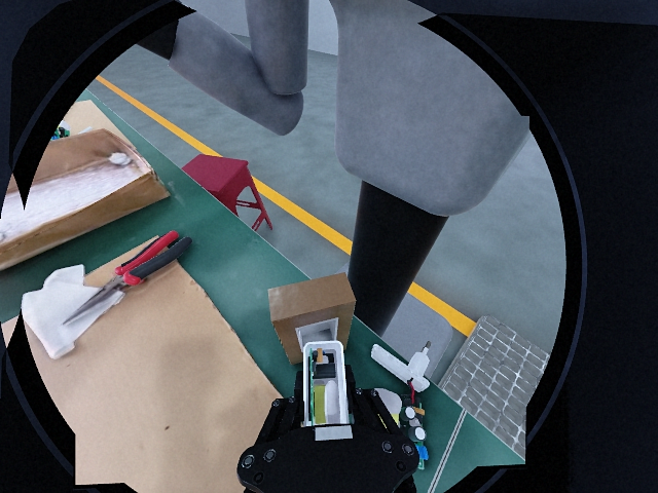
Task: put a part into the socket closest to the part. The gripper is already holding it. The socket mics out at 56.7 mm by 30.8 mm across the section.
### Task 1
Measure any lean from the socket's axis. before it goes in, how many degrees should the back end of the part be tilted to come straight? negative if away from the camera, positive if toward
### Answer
+11°
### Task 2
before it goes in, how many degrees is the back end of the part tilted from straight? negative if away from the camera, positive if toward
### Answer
-11°
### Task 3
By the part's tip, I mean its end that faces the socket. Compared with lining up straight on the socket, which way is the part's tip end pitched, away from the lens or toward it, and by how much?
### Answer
Toward the lens, 11°
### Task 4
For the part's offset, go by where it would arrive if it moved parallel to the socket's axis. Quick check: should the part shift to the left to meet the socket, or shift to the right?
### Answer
It should shift to the left.
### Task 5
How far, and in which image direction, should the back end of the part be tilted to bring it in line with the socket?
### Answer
12° to the right
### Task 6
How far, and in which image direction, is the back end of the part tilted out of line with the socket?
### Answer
12° to the left
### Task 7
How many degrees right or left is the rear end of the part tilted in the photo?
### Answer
12° left.
